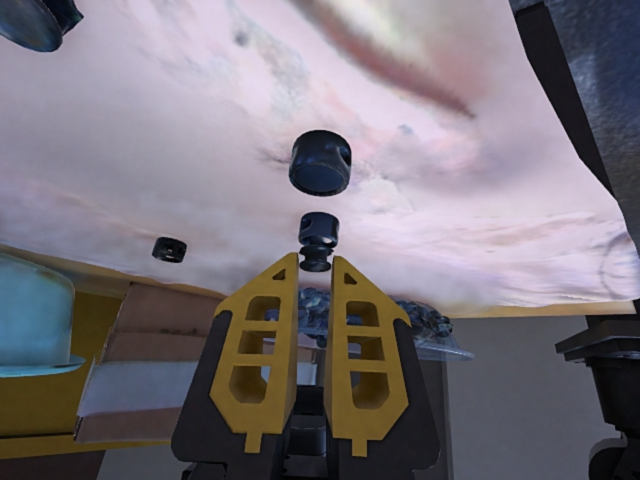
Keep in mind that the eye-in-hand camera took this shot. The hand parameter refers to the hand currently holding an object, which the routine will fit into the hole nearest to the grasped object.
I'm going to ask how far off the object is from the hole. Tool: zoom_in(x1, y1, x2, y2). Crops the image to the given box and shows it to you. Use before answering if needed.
zoom_in(270, 220, 370, 320)
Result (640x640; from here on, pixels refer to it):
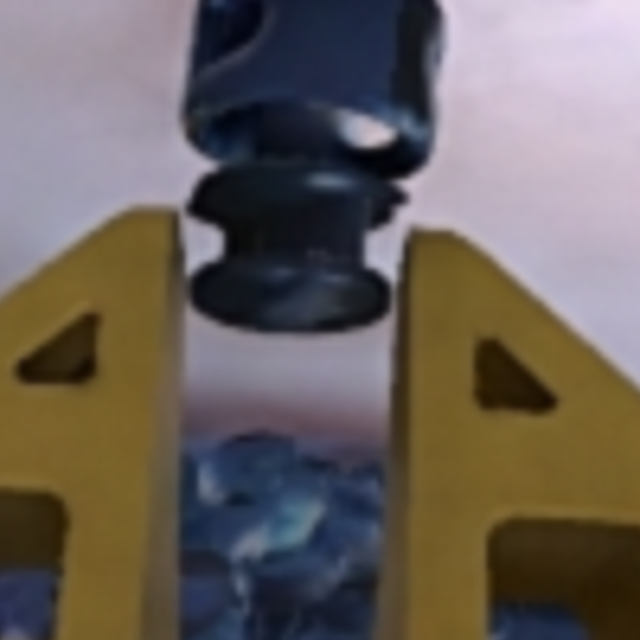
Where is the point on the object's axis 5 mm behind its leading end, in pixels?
[291, 268]
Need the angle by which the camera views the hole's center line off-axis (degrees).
68
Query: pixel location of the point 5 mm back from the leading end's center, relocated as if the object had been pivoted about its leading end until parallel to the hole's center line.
[285, 267]
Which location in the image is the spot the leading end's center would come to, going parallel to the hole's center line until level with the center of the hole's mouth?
[298, 163]
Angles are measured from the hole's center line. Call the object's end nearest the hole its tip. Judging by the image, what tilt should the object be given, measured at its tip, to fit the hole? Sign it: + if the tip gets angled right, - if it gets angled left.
4°
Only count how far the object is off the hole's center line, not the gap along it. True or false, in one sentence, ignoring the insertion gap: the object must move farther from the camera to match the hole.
False, it must not move farther from the camera.
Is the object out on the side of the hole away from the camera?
Yes
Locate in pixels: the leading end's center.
[294, 194]
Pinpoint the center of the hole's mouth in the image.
[305, 146]
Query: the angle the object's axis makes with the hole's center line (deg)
4
